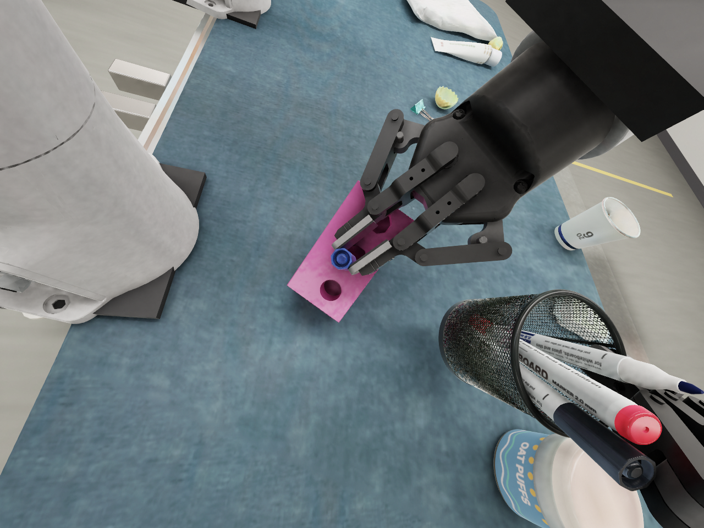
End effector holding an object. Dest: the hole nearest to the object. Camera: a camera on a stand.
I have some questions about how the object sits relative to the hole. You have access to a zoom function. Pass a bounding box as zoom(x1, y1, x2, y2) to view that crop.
zoom(300, 210, 400, 310)
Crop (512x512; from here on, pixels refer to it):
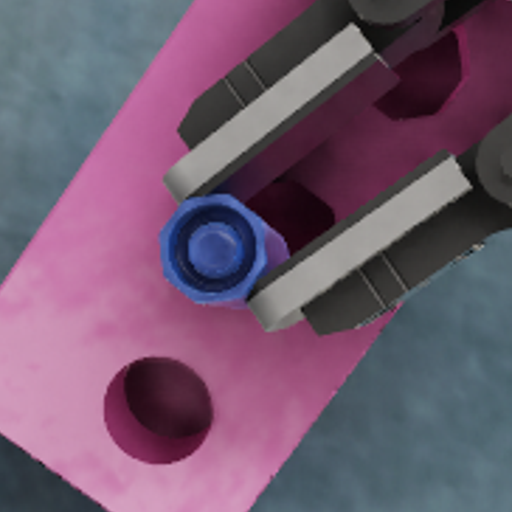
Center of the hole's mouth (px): [280, 239]
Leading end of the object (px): [245, 264]
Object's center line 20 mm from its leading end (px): [225, 254]
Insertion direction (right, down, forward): [0.09, -0.12, 0.99]
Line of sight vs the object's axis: 10°
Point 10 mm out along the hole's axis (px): [275, 245]
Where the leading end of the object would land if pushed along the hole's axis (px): [248, 261]
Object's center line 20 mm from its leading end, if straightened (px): [232, 279]
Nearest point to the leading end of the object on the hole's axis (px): [278, 242]

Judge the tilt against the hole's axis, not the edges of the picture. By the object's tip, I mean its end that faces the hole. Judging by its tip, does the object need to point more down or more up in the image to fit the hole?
up

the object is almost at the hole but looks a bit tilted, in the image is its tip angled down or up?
its tip is angled down.

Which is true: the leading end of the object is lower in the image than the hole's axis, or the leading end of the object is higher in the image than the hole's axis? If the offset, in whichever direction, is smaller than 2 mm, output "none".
Lower

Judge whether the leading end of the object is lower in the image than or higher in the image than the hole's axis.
Lower

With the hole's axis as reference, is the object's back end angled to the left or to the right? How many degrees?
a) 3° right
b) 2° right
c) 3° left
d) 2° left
c

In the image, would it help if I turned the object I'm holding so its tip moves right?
No
